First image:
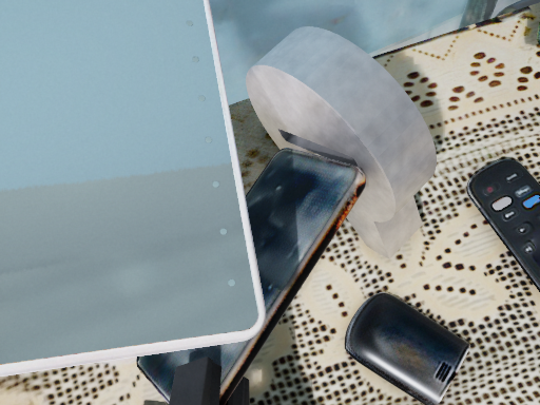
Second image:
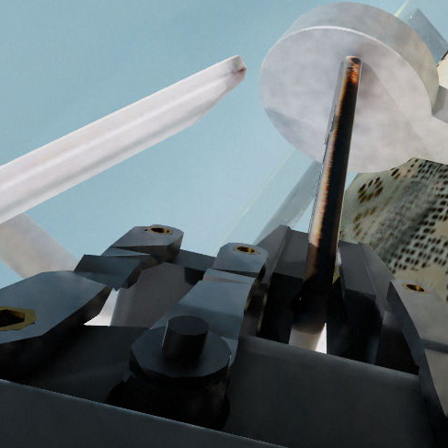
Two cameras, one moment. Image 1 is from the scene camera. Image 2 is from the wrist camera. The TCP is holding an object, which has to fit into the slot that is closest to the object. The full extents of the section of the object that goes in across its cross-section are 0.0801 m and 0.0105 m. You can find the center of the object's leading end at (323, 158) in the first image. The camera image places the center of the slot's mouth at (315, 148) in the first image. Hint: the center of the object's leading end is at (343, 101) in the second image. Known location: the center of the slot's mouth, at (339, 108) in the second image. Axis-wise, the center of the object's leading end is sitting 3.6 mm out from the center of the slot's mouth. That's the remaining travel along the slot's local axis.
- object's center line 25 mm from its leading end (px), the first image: (301, 191)
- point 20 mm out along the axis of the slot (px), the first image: (293, 169)
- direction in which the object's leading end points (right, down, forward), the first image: [0.55, -0.82, 0.16]
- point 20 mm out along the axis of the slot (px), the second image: (330, 126)
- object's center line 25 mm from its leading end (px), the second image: (339, 124)
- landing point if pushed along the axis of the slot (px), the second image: (344, 98)
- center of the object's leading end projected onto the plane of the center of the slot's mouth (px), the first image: (327, 154)

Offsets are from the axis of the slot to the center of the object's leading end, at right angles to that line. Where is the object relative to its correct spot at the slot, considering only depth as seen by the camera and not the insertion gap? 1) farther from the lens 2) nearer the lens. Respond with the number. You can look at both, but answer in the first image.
2

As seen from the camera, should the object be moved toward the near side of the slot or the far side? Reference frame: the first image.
far

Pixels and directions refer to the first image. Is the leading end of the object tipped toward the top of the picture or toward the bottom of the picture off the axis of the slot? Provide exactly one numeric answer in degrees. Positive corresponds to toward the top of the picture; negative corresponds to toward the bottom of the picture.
+12

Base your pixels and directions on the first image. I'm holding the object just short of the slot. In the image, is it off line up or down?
down

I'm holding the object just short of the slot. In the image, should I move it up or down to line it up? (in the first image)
up

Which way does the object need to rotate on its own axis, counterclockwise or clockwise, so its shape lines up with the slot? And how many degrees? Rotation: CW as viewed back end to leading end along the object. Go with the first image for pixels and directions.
0°
